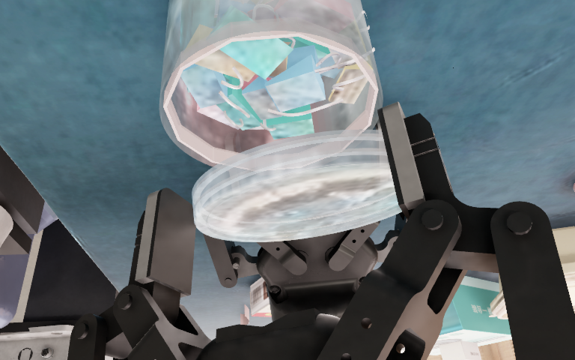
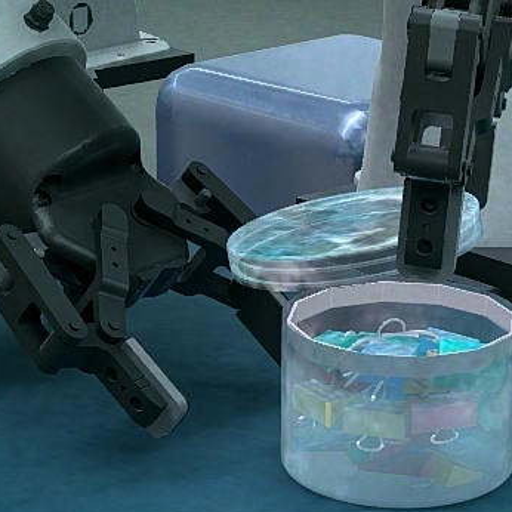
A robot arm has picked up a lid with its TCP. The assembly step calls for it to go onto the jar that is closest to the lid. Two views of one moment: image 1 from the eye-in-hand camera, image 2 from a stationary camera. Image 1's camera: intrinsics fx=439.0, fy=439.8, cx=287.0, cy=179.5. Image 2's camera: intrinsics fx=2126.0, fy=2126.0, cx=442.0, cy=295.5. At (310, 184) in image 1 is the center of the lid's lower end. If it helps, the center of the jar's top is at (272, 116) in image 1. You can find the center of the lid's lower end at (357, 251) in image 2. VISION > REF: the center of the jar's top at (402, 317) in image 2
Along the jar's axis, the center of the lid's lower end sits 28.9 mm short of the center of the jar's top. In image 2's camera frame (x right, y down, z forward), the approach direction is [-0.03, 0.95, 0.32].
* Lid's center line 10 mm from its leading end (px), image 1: (314, 206)
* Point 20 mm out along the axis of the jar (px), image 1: (275, 153)
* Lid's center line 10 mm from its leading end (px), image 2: (353, 227)
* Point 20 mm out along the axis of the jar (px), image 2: (403, 270)
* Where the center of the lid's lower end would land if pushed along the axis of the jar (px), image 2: (356, 319)
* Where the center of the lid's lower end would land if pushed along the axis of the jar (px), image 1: (303, 131)

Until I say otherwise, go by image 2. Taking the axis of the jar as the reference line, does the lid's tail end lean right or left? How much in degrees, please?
Left, 11°

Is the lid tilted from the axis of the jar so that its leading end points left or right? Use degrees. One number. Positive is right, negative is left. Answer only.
11

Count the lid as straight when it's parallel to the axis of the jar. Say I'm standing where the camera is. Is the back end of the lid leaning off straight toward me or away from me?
Away

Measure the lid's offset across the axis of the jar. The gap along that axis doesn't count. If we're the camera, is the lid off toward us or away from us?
toward us

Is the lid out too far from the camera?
No
